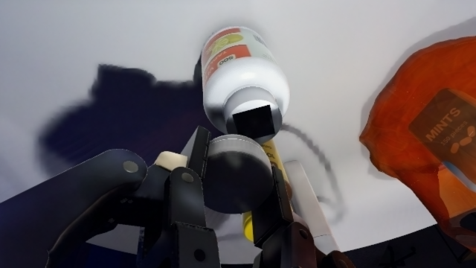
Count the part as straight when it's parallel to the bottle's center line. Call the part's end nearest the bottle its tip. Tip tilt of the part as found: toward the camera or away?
As found, the tip is tilted 10° away from the camera.
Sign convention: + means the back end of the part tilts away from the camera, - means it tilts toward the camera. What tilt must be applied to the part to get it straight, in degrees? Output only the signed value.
+10
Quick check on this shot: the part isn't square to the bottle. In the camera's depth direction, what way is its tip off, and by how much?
Away from the camera, 10°
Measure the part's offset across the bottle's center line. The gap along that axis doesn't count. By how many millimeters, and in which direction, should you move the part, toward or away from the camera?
8.8 mm toward the camera
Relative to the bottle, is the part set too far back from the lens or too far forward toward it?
Too far back from the lens, 8.8 mm.
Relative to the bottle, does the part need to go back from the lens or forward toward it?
Forward toward the lens, 8.8 mm.
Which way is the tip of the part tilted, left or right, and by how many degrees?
Right, 6 degrees
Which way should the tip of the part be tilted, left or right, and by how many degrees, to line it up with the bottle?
Left, 6 degrees
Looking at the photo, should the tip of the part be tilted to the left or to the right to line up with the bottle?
To the left.
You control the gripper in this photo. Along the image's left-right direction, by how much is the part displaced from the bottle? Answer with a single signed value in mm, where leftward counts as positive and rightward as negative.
+16.2 mm
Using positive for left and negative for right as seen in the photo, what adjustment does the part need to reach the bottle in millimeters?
-16.2 mm
